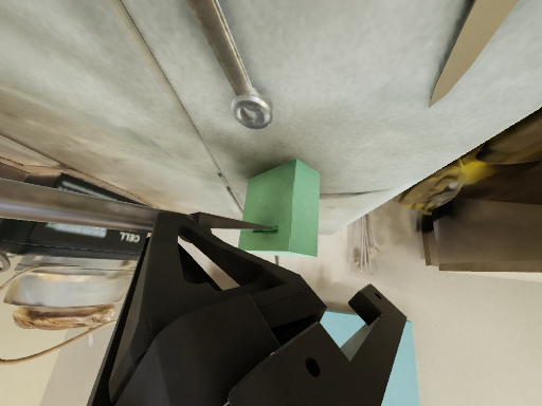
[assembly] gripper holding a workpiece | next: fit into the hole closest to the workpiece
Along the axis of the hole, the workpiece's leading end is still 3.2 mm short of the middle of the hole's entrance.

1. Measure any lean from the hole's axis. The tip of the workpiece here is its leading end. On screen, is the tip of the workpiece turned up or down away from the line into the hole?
up

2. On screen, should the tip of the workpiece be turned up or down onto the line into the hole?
down

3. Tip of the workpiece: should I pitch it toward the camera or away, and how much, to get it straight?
Toward, 6°

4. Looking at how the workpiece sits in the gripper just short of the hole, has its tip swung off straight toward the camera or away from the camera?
Its tip has swung 6° away from the camera.
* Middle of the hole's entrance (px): (264, 230)
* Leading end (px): (258, 229)
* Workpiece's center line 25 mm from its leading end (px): (234, 225)
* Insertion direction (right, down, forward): [0.75, 0.28, 0.61]
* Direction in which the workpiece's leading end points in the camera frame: [0.69, 0.20, 0.70]
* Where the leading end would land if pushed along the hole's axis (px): (261, 230)
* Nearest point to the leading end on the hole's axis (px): (261, 229)
